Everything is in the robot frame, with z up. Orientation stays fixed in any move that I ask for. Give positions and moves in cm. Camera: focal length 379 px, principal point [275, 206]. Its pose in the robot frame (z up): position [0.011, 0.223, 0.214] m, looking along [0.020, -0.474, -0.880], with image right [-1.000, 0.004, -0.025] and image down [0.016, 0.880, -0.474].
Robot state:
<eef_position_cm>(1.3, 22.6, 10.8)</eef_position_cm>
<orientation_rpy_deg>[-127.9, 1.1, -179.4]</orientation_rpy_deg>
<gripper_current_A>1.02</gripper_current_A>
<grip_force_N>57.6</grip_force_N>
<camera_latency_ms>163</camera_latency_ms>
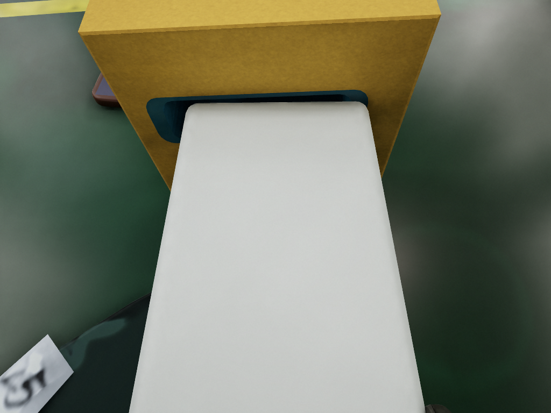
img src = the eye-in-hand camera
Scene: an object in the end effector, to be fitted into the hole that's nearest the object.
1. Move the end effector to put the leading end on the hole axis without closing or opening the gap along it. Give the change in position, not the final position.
(0.8, 0.0, -0.3)
